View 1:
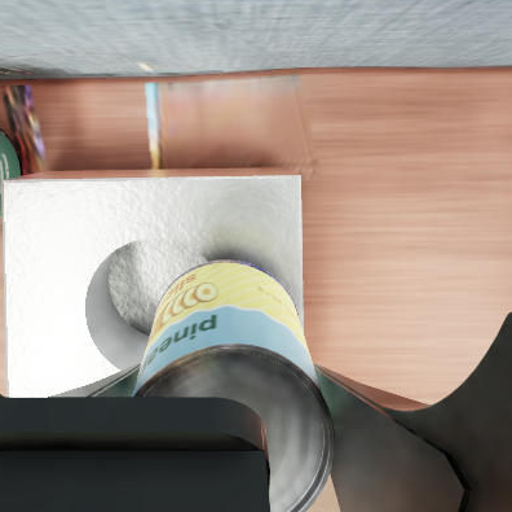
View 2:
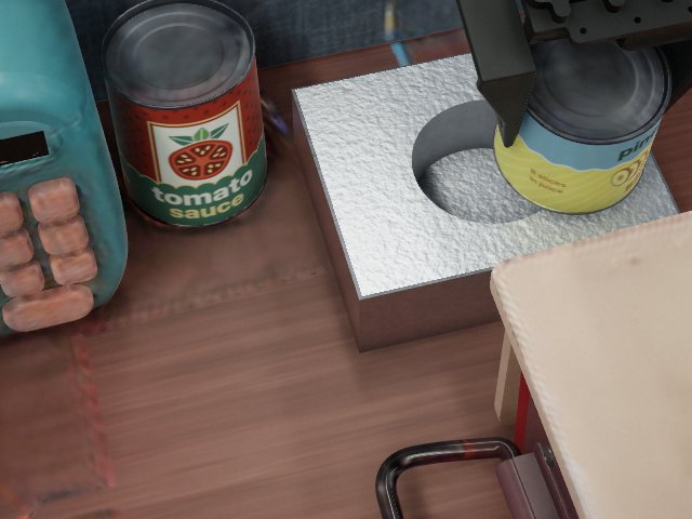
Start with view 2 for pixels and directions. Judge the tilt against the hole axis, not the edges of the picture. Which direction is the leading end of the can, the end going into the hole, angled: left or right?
left
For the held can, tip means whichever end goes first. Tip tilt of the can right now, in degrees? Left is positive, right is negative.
+3°
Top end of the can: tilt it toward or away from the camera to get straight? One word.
away
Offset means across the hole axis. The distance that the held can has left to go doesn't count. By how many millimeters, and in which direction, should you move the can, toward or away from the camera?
7.7 mm toward the camera
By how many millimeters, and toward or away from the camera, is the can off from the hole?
7.7 mm away from the camera.
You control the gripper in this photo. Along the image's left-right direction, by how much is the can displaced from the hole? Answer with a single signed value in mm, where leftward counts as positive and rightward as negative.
-32.6 mm
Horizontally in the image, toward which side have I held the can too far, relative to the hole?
The right.
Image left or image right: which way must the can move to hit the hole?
Image left
